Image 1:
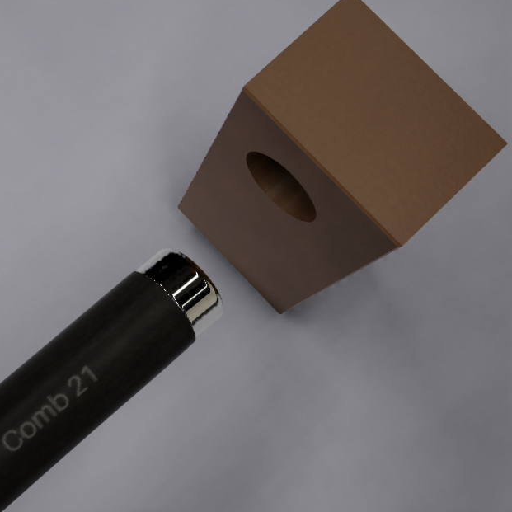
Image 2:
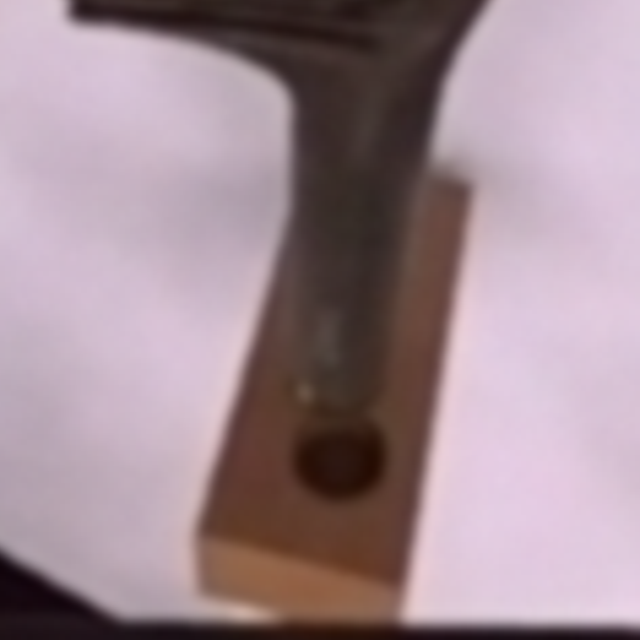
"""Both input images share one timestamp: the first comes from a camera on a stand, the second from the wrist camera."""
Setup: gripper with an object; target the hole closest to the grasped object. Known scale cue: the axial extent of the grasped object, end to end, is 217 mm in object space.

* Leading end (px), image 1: (195, 279)
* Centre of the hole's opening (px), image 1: (280, 187)
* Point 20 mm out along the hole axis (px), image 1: (211, 250)
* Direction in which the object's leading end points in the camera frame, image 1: [0.75, -0.61, 0.28]
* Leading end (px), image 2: (336, 373)
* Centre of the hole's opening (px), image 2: (338, 452)
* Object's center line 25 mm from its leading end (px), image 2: (342, 317)
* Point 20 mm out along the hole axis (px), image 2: (342, 404)
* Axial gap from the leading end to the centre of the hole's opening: 25.9 mm
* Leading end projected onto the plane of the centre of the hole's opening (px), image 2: (331, 437)
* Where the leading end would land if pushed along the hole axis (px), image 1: (284, 197)

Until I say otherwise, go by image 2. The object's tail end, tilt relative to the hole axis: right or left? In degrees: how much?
1° right

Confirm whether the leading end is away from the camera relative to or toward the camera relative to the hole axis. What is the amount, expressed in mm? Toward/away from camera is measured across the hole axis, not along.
2.9 mm away

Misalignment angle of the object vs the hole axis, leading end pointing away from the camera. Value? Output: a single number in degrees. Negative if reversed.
7

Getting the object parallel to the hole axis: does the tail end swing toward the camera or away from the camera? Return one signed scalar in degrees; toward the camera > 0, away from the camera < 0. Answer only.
-7

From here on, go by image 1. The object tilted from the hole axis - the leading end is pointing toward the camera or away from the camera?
Away

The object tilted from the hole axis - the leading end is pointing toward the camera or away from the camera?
Away
